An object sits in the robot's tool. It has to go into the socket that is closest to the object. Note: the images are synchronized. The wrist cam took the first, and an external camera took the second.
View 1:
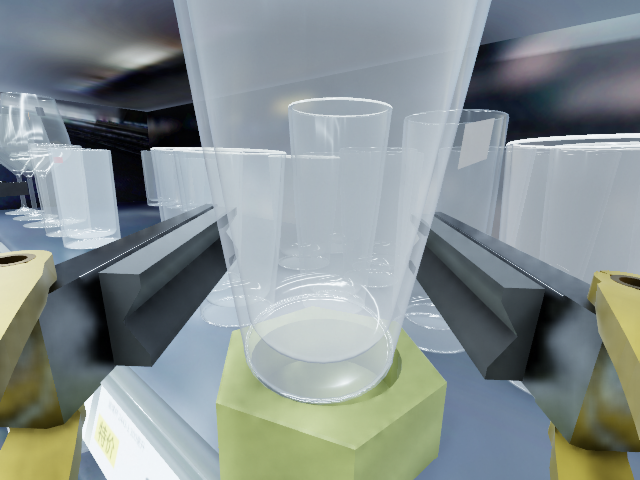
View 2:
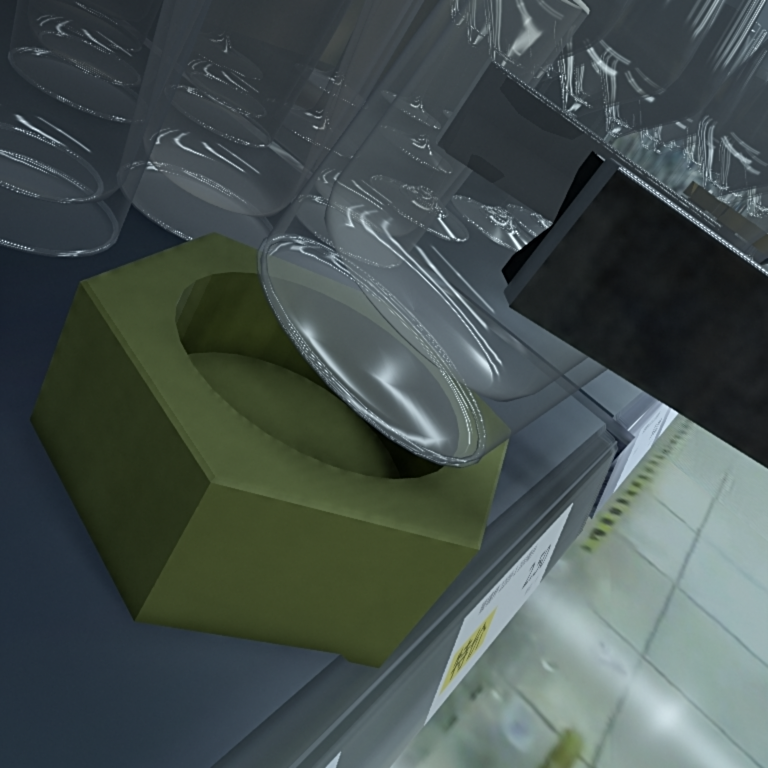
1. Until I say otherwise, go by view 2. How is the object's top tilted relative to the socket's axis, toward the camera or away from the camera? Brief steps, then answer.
If it were straight, the object would be seen about 65° from end-on
It's seen about 70° from end-on
Its top leans 70 - 65 = 5° away from the camera, so its bottom points toward the camera
So: away

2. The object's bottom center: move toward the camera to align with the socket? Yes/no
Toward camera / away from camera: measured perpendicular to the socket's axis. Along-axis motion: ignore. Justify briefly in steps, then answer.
View 2: bottom at [373, 350], socket at [326, 364]
View 1: bottom at [319, 340], socket at [326, 352]
Let g be the gap along the axis, d the offset away from view 2's camera, and s the offset to the right in view 2
s ≈ 6.7 mm
In view 2 it looks 7.4 mm out along the axis: 0.88 g + 0.47 d - 0.01 s = 7.4
In view 1 it looks -3.2 mm across the axis (right is positive): 0.97 d - 0.24 s = -3.2
Solving: g = 9.4 mm, d = -1.6 mm
So: no

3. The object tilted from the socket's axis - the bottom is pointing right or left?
left
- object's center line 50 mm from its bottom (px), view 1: [322, 235]
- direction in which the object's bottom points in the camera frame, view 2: [-0.68, 0.64, 0.36]
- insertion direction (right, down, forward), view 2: [-0.49, 0.75, 0.45]
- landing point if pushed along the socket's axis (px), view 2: [352, 383]
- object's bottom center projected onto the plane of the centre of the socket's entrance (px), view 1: [318, 360]

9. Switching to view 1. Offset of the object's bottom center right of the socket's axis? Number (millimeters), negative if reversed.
-3.2
